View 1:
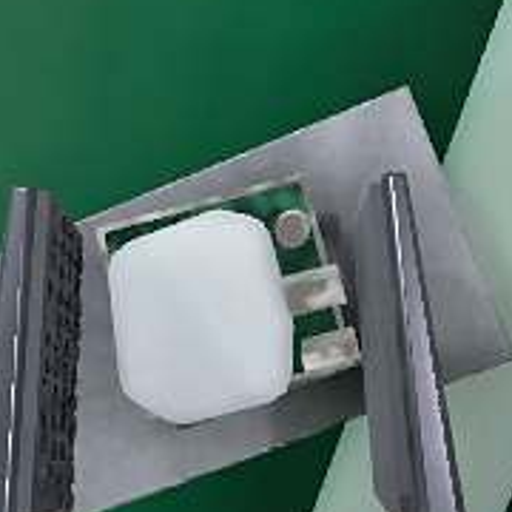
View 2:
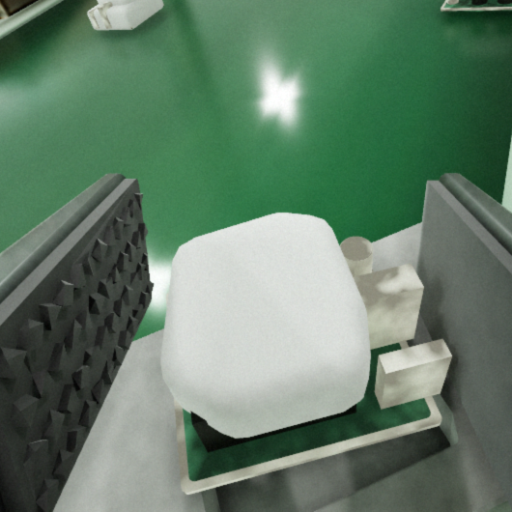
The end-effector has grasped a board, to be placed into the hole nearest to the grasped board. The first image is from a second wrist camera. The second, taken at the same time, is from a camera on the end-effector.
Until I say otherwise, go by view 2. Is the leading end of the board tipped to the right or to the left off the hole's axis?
Left

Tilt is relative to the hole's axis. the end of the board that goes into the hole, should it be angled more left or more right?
right

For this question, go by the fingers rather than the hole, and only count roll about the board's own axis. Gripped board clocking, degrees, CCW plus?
+13°

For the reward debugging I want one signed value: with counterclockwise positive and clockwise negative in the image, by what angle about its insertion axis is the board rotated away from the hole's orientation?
-7°

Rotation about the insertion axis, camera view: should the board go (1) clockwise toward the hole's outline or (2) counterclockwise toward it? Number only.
2

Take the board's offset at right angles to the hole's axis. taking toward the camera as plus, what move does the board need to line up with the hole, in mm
+2.9 mm

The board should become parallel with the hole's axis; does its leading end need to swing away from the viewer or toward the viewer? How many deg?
Toward, 5°

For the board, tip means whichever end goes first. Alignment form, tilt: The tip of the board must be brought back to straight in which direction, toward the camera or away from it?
The tip must be brought back 5° toward the camera.

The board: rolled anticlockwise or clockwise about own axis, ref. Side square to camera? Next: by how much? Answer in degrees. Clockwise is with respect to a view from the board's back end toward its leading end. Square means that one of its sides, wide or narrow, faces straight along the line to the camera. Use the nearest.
Anticlockwise, 6°
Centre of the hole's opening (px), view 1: (240, 304)
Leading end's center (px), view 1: (230, 294)
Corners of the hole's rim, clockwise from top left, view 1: (108, 253), (304, 172), (378, 357), (177, 432)
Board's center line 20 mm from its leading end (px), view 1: (217, 315)
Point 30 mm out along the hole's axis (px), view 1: (203, 328)
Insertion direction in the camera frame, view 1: [0.11, 0.00, 0.99]
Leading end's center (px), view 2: (291, 352)
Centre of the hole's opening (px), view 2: (301, 391)
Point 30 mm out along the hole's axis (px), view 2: (265, 290)
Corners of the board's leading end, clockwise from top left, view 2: (167, 297), (368, 249), (451, 424), (184, 497)
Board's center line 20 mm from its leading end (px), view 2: (281, 285)
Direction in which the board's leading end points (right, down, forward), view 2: [0.09, 0.68, 0.73]
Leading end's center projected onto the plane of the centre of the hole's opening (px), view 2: (300, 377)
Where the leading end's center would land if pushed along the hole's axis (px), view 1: (239, 289)

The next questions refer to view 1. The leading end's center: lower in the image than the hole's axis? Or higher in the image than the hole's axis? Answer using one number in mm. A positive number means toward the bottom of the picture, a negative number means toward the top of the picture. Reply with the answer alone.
-2.9

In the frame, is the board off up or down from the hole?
up
